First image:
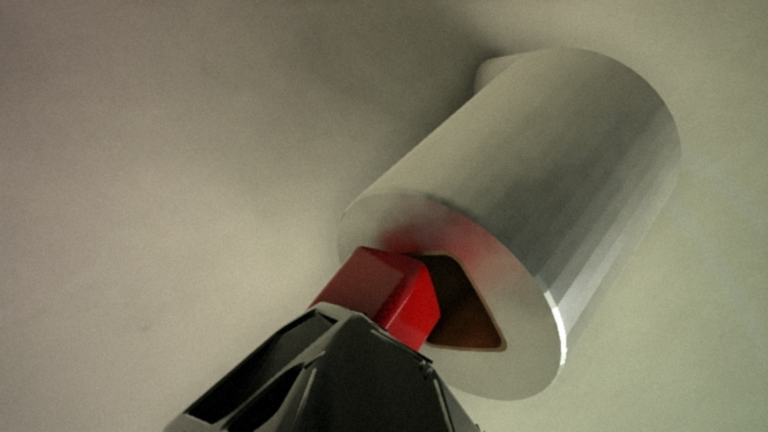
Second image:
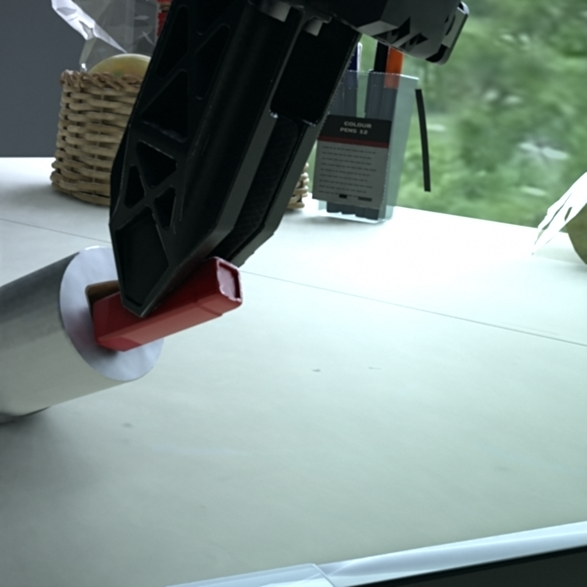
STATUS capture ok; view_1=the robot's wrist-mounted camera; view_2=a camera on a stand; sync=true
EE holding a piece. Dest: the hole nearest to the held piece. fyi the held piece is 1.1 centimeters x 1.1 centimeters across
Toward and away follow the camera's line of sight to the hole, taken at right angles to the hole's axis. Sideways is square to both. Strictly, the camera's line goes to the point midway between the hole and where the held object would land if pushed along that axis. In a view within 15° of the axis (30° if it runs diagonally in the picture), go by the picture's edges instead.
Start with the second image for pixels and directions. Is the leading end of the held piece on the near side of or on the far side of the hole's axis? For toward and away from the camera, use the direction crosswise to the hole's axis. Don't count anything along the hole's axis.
near side
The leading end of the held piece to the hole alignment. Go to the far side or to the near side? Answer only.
far side
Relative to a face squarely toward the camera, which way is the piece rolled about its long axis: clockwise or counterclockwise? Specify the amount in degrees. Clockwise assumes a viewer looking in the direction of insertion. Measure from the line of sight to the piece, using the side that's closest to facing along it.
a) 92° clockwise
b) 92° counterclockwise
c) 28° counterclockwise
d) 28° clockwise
d
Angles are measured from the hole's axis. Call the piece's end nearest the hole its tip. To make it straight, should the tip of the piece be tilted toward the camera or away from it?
The tip should be tilted 6° away from the camera.
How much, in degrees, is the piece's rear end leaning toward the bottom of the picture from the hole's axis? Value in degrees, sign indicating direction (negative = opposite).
-1
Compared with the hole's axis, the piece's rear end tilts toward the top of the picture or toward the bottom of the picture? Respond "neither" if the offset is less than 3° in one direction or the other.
neither
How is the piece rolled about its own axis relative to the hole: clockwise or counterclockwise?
clockwise
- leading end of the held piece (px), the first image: (398, 281)
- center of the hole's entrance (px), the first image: (438, 303)
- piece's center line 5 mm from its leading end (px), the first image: (378, 309)
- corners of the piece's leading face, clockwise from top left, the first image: (352, 241), (426, 259), (444, 320), (375, 299)
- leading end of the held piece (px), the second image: (109, 327)
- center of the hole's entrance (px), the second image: (115, 312)
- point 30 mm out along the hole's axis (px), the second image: (208, 278)
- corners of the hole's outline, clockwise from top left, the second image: (84, 287), (127, 280), (144, 337), (102, 347)
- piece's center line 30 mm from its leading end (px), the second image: (211, 287)
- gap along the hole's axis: 1 mm
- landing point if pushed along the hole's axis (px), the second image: (105, 328)
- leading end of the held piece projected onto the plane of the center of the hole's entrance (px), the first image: (404, 275)
